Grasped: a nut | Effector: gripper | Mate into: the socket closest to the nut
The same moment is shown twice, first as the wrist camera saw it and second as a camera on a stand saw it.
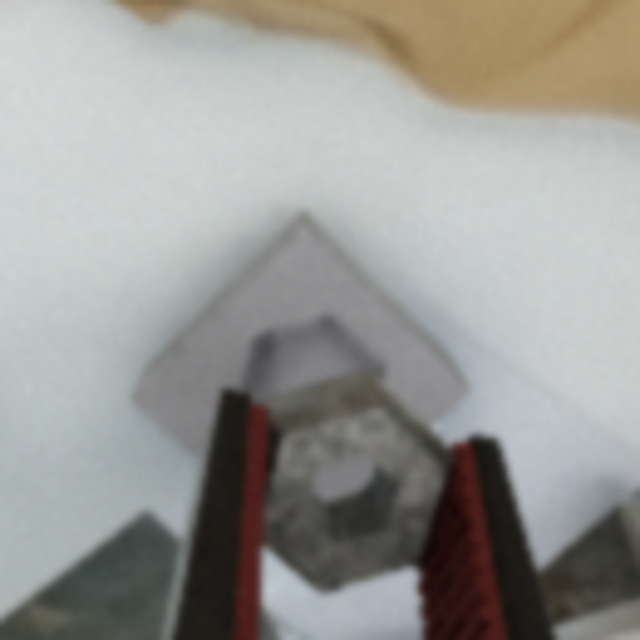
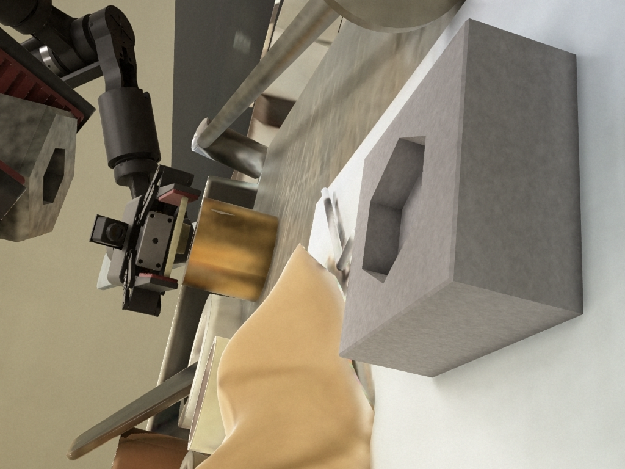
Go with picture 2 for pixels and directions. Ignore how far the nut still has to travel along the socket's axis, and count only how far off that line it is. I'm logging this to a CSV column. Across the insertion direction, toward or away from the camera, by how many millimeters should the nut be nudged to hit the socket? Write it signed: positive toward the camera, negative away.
6.9
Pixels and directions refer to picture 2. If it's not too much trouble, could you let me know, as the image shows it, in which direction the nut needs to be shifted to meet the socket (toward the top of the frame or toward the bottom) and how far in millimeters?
Toward the top of the frame, 13.3 mm
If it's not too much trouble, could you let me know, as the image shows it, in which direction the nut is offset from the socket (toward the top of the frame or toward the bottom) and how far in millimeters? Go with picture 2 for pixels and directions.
Toward the bottom of the frame, 13.3 mm
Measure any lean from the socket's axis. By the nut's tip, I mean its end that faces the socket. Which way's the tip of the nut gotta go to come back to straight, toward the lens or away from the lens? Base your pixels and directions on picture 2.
Away
